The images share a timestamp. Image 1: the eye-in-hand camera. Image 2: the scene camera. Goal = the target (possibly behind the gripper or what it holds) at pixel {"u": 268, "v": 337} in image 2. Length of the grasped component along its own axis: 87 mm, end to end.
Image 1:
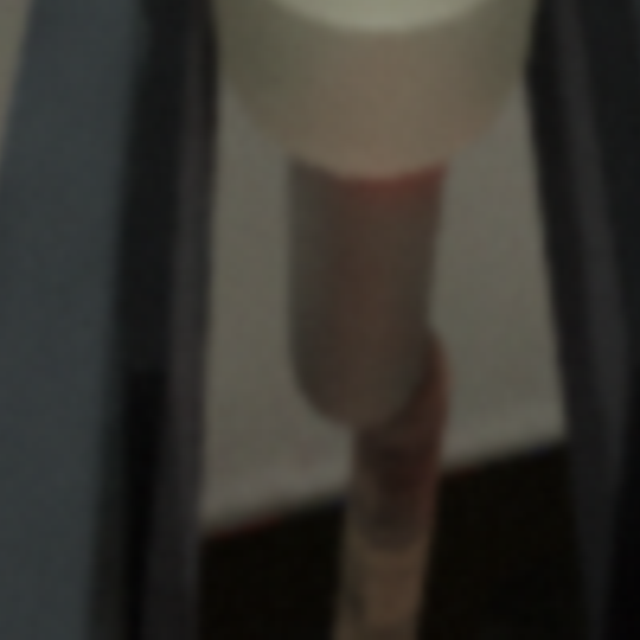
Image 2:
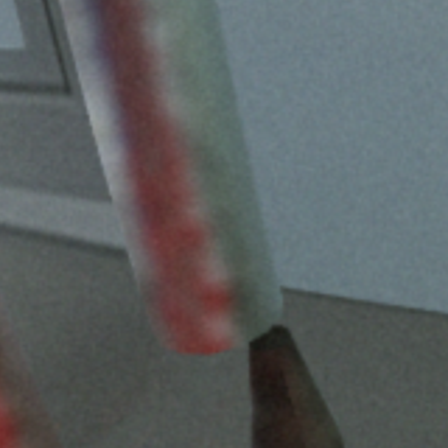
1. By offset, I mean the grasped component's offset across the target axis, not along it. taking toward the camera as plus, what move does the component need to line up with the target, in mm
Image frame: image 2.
+3 mm

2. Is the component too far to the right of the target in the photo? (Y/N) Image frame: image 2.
N

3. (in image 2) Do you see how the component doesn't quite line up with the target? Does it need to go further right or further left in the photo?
It needs to go further right.
